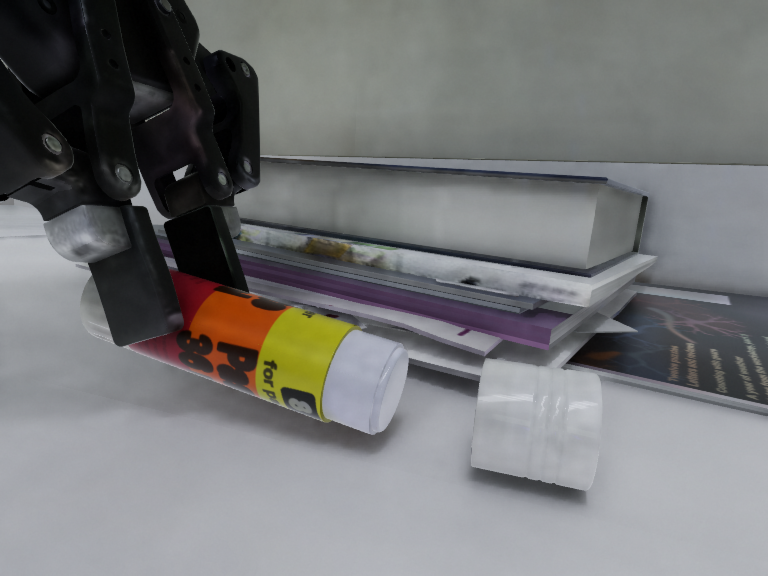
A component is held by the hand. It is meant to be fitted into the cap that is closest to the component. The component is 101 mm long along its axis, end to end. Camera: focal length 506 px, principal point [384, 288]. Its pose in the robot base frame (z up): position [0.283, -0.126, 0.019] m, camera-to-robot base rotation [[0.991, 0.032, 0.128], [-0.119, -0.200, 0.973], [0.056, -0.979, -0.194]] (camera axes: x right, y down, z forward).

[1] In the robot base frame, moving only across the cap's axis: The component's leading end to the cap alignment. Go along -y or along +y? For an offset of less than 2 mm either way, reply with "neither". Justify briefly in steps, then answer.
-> Move down in the image ≈ 1.5 mm, along [-0.16, -0.37, -0.92]
Move farther from the camera ≈ 0.8 mm, along [0.37, 0.84, -0.40]
y: 1.5 × -0.37 + 0.8 × 0.84 = 0.1 mm
=> neither
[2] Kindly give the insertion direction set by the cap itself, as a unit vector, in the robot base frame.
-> [0.92, -0.40, 0.00]
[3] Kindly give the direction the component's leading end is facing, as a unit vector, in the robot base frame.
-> [0.89, -0.44, -0.14]
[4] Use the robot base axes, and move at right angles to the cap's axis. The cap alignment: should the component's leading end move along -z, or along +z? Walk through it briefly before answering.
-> Move down in the image ≈ 1.5 mm, along [-0.16, -0.37, -0.92]
Move farther from the camera ≈ 0.8 mm, along [0.37, 0.84, -0.40]
z: 1.5 × -0.92 + 0.8 × -0.4 = -1.7 mm
=> -z
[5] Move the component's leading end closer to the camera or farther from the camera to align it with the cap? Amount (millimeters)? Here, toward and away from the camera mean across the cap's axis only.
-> Can't tell exactly from this view: probably between 12.0 mm closer and 5.0 mm farther. I'd look again from closer, or from another side.
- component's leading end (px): [394, 390]
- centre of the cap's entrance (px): [479, 411]
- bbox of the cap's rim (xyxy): [471, 361, 485, 462]
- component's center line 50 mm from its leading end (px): [245, 340]
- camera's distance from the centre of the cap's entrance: 14.4 cm
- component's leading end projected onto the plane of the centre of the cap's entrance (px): [479, 405]
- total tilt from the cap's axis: 9°
